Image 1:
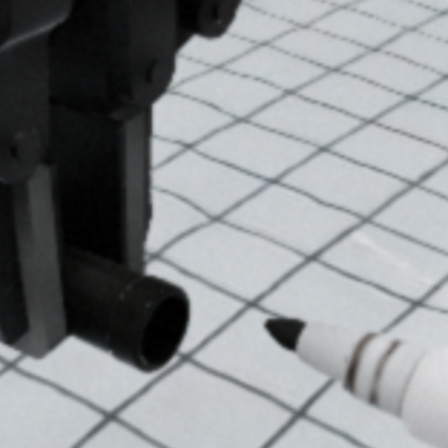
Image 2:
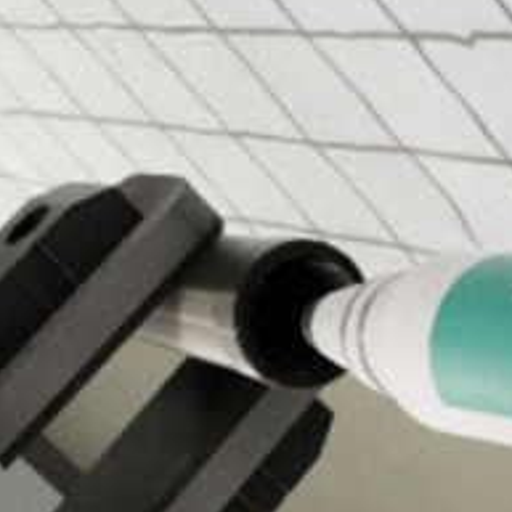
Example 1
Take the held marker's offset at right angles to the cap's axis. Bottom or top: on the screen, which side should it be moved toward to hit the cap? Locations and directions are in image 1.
bottom
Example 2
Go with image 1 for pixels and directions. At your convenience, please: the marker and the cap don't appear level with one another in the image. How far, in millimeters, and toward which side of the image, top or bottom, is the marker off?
Toward the top, 8 mm
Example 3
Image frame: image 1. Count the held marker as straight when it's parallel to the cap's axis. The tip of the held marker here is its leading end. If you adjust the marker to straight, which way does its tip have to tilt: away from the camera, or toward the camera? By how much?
Away from the camera, 2 degrees
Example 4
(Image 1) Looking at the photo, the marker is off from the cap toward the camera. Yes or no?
No
